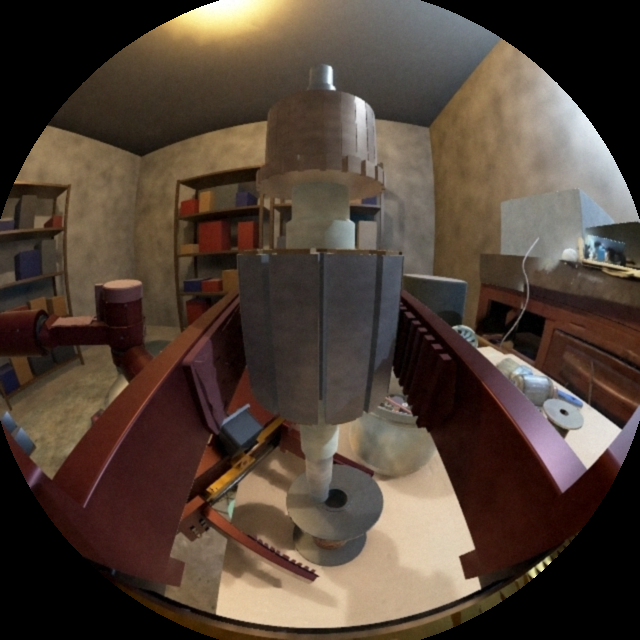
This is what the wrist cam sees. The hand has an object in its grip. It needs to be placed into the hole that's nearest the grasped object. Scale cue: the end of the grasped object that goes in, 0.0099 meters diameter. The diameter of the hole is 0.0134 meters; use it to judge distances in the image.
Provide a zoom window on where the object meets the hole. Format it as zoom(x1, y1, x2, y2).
zoom(270, 450, 370, 550)
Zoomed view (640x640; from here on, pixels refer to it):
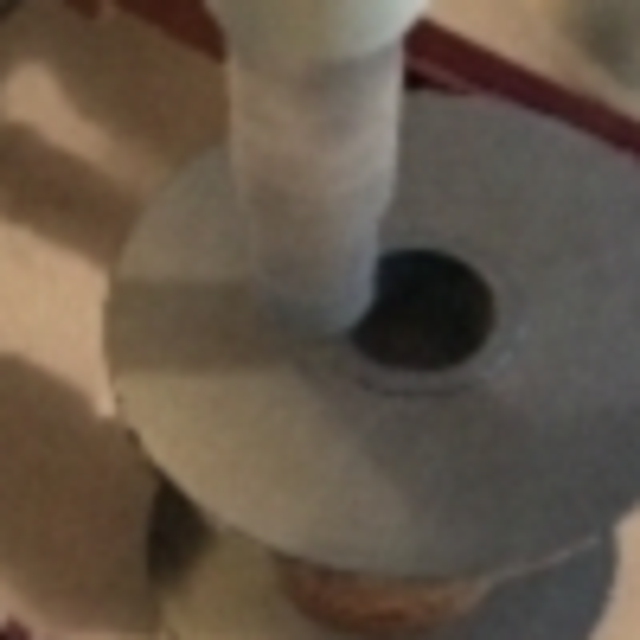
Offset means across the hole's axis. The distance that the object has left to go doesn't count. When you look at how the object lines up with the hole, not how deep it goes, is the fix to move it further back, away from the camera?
Yes
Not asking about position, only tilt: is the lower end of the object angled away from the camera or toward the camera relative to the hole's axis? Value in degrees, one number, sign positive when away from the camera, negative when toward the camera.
3
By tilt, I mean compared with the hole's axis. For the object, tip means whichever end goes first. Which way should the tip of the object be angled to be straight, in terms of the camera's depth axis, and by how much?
Toward the camera, 3°
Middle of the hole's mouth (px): [418, 308]
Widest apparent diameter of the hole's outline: 156 px
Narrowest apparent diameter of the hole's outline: 121 px
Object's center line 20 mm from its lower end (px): [314, 175]
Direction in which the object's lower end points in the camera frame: [-0.01, 0.95, 0.31]
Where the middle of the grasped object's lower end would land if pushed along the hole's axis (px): [312, 322]
